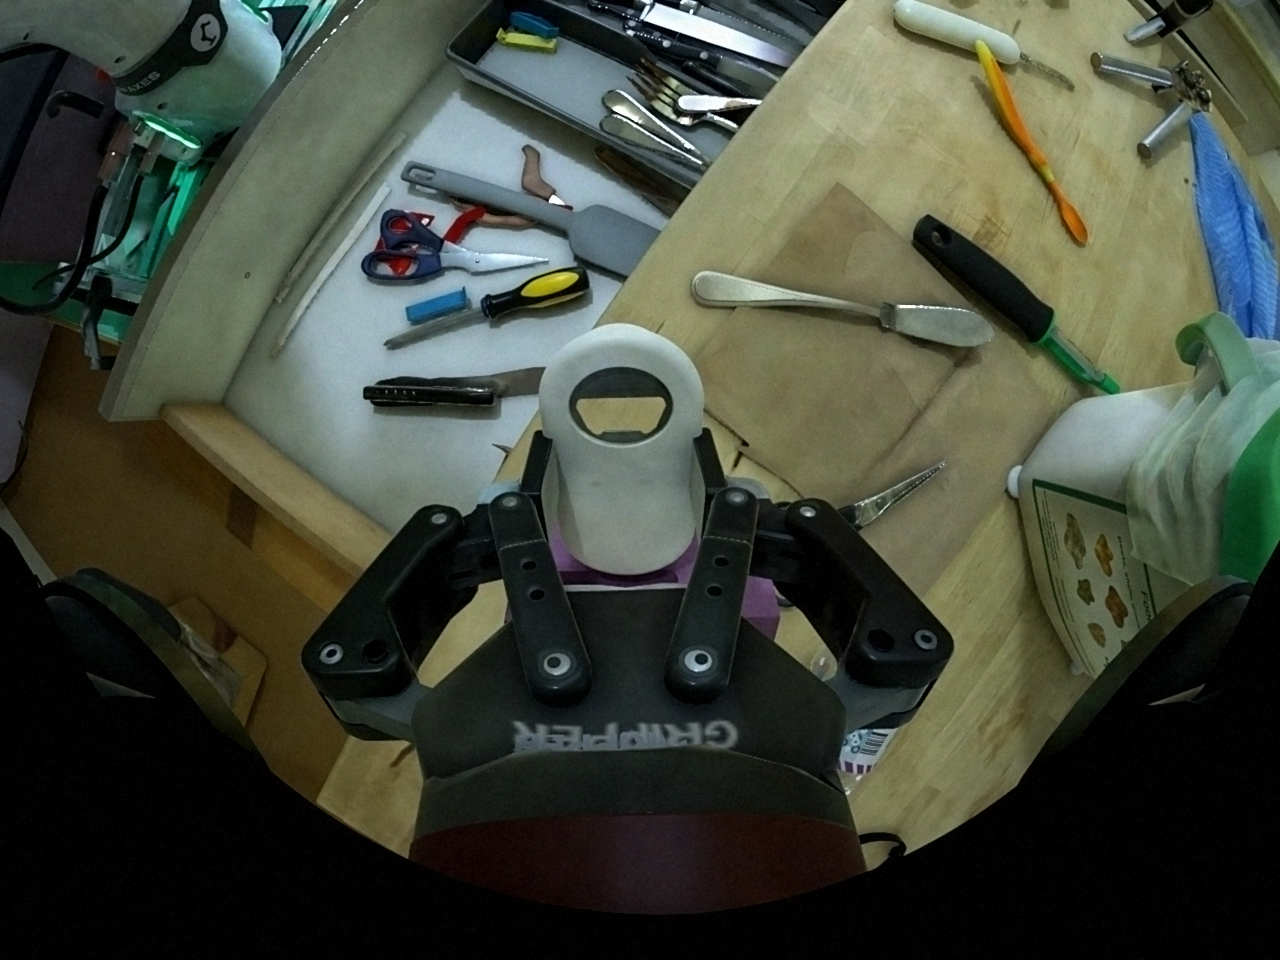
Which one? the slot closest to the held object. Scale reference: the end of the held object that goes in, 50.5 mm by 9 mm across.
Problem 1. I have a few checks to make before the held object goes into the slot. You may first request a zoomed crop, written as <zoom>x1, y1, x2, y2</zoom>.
<zoom>390, 210, 820, 640</zoom>
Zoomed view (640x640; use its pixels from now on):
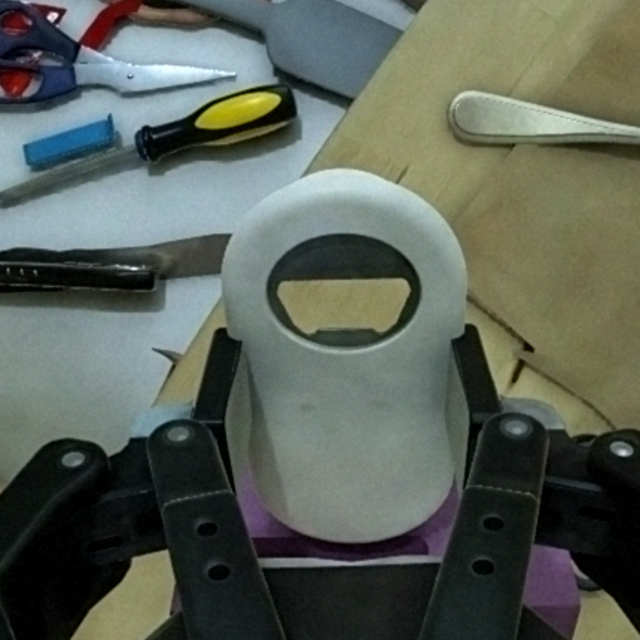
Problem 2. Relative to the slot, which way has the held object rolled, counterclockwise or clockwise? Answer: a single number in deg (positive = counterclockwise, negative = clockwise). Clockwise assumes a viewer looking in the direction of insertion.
0
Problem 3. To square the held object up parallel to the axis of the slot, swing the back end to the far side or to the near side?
Far side
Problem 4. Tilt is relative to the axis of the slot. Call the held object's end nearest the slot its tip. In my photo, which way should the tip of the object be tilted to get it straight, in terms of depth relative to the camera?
Toward the camera
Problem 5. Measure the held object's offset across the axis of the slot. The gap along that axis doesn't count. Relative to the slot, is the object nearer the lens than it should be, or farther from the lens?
Farther
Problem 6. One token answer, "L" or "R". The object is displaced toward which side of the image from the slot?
R
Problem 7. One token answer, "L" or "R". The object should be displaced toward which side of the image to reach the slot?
L
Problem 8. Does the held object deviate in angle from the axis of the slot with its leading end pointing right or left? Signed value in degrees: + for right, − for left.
0
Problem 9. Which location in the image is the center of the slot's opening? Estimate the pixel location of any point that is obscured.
x=328, y=552
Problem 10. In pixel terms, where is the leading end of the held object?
x=354, y=536
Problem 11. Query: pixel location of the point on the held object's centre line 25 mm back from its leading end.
x=351, y=472
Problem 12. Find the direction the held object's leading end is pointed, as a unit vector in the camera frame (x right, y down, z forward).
[0.02, 0.74, 0.67]
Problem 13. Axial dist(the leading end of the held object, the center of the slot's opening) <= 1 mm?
Yes
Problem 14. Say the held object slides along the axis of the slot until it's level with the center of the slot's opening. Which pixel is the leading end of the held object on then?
x=355, y=537
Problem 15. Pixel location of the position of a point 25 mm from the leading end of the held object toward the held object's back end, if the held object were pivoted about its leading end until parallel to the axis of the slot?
x=351, y=468
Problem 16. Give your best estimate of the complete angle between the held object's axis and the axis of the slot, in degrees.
3
